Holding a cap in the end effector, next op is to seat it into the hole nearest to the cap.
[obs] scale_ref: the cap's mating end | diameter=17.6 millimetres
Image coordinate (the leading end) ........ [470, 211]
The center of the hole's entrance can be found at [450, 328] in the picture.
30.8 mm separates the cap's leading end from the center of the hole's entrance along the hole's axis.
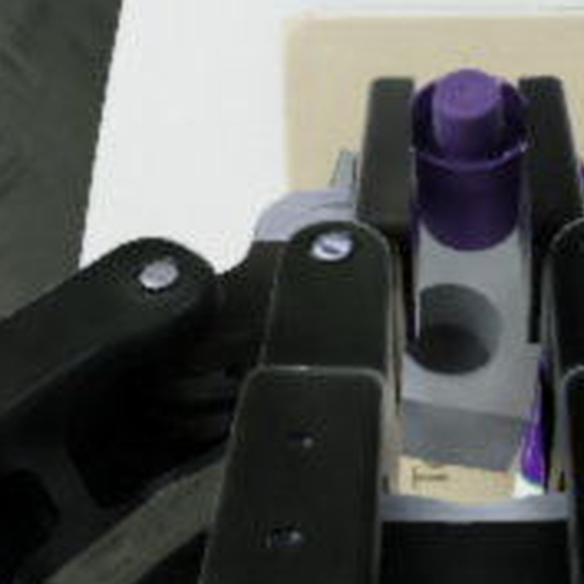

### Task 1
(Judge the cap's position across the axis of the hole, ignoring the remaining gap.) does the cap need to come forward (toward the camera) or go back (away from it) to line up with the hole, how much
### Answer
forward, 6 mm
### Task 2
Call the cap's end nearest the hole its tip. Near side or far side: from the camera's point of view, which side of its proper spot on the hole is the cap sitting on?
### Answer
Far side
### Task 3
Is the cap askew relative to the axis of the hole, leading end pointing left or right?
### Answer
Right
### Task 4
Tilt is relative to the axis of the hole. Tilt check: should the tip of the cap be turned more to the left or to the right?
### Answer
left
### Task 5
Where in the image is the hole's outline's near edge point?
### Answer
[441, 374]
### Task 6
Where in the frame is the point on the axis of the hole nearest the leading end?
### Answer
[466, 240]
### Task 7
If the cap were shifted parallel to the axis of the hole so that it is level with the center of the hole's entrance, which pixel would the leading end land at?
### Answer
[454, 302]
